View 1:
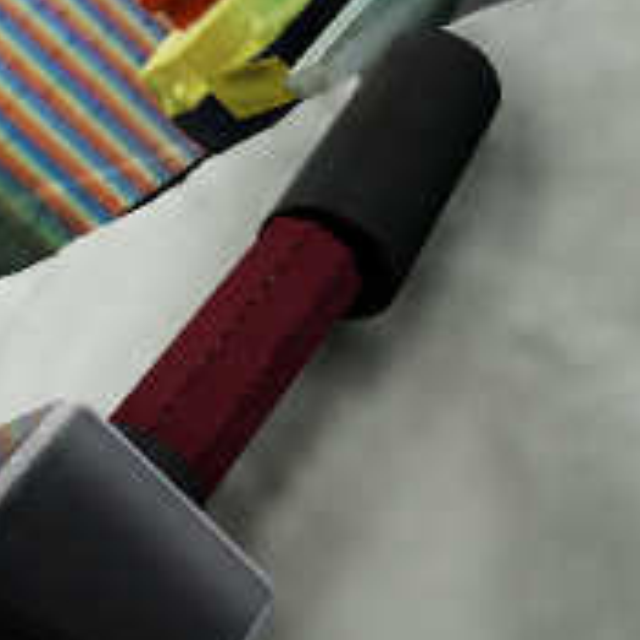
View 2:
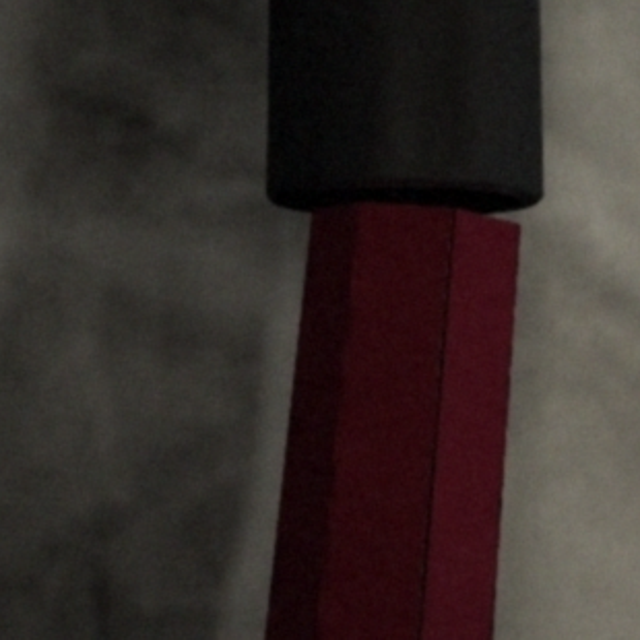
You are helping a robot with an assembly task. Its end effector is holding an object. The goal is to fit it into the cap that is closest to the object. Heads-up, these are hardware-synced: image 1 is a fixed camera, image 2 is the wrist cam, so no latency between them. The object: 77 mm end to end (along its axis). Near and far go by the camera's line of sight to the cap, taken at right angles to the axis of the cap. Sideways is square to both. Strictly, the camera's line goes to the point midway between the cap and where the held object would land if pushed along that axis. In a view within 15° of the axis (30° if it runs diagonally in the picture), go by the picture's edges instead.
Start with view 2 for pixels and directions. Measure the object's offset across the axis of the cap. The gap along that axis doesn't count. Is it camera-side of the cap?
Yes.
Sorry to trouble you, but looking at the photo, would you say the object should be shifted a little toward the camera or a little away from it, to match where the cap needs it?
away
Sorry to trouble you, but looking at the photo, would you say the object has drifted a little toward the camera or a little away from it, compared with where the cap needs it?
toward
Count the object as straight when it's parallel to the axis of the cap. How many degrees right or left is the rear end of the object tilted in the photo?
5.1° left.
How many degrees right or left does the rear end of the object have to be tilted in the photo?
5.1° right.
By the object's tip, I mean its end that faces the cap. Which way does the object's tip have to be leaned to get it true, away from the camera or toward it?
Toward
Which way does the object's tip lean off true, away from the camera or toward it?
Away
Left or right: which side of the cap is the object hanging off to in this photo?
right
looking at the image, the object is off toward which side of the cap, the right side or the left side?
the right side
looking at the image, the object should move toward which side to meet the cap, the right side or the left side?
the left side
